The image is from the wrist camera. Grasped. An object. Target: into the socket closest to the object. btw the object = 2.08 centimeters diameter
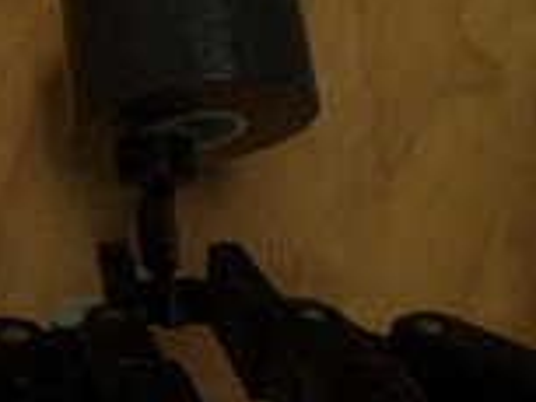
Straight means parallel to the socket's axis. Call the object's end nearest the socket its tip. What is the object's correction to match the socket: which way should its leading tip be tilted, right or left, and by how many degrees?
Left, 2 degrees

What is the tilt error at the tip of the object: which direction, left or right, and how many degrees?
Right, 2°

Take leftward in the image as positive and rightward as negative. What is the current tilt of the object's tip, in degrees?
-2°

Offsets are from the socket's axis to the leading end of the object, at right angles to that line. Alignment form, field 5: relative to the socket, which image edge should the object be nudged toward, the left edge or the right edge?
Right edge

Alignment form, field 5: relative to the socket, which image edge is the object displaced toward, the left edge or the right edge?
Left edge

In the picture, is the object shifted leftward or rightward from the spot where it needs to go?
It's shifted leftward.
